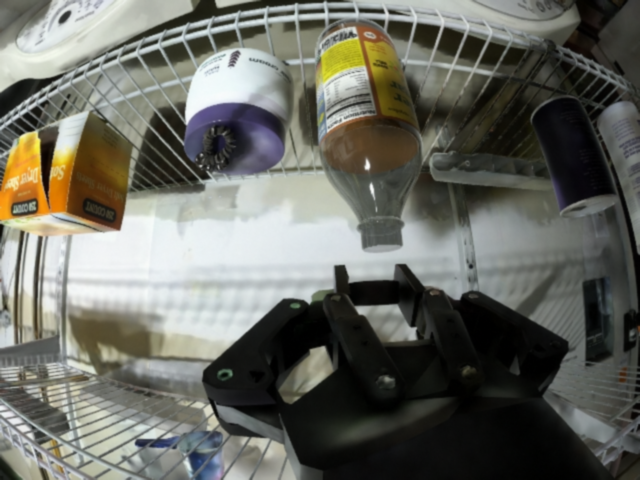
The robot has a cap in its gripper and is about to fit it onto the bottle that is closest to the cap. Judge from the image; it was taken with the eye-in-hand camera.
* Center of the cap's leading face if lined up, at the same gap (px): [384, 282]
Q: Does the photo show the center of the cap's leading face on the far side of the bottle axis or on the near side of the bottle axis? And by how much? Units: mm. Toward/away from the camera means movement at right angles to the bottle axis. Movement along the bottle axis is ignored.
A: Unclear from this view: probably between 6.0 mm to the near side and 7.0 mm to the far side. I'd look again from closer, or from another side.
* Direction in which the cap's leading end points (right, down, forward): [-0.01, -0.97, 0.25]
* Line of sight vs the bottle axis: 78.3 degrees
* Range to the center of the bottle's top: 16.7 cm
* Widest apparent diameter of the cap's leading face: 52 px
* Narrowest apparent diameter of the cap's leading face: 5 px
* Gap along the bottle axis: 19.8 mm
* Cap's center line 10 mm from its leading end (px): [373, 300]
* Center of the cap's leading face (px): [373, 283]
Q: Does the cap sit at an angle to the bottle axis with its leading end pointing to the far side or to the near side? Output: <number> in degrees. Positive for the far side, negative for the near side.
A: 0.6
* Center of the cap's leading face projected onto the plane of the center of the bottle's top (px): [371, 249]
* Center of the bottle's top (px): [382, 249]
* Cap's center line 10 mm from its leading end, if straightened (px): [373, 300]
